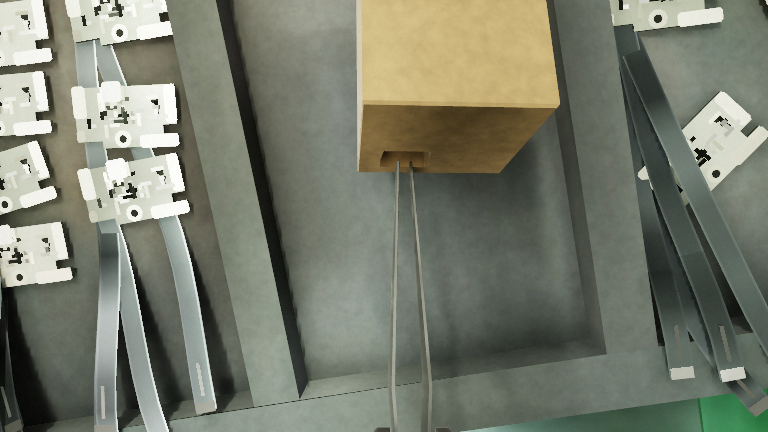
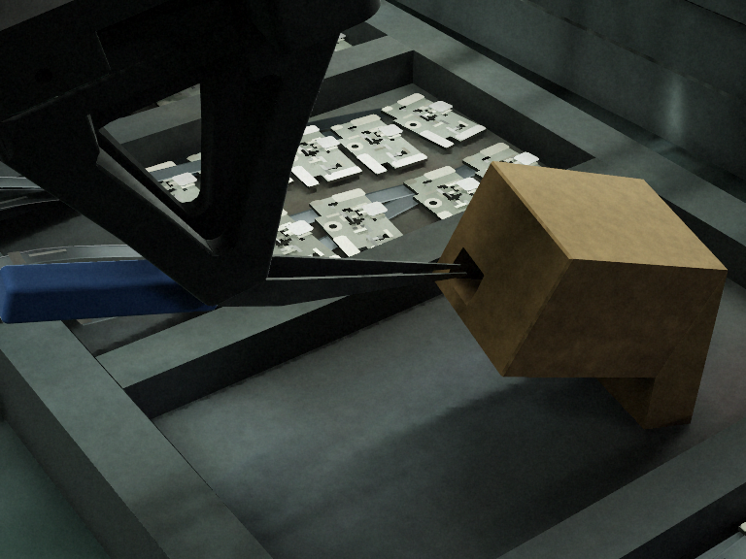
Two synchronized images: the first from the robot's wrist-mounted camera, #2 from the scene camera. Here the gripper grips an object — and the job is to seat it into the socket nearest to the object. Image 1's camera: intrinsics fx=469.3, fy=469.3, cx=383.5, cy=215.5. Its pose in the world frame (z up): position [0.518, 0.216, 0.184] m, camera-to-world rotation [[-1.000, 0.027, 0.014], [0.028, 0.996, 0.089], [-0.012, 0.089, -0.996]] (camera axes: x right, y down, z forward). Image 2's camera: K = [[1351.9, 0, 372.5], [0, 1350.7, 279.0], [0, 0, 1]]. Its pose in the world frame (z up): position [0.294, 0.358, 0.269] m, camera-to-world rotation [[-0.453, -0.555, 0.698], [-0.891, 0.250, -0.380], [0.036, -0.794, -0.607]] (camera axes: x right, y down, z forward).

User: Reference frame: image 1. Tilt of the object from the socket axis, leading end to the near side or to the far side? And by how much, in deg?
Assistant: 7° to the near side
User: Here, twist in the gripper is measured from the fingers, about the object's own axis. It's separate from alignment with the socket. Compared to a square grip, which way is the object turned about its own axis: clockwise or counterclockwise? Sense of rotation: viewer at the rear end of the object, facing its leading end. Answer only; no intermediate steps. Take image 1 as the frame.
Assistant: clockwise
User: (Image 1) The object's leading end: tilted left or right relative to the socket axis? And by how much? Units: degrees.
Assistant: 1° right
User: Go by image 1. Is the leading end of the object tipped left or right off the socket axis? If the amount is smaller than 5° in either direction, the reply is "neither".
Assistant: neither
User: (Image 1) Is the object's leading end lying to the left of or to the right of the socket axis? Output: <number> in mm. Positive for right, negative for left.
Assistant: 0
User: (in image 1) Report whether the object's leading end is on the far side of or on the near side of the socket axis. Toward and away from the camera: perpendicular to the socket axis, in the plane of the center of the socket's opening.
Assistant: near side
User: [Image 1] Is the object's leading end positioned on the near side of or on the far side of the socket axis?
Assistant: near side
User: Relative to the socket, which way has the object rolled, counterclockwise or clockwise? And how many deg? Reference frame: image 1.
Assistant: 1° clockwise
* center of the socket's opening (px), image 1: (404, 159)
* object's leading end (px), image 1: (404, 161)
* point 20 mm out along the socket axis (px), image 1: (407, 241)
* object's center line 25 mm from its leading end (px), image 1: (406, 268)
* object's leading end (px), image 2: (463, 270)
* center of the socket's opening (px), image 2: (465, 276)
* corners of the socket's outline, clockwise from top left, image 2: (462, 245), (485, 276), (467, 307), (445, 276)
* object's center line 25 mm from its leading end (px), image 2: (374, 274)
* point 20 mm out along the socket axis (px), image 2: (398, 272)
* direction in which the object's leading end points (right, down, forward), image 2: [0.86, -0.05, 0.51]
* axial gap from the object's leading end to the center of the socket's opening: 1 mm
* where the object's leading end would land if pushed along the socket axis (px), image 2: (466, 270)
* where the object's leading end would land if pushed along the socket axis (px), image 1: (404, 157)
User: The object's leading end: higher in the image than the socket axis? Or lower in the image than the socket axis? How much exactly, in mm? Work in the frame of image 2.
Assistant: 1 mm higher
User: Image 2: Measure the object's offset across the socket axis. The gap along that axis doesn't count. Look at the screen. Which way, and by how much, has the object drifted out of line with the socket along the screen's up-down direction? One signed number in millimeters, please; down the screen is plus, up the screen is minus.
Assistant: -1 mm
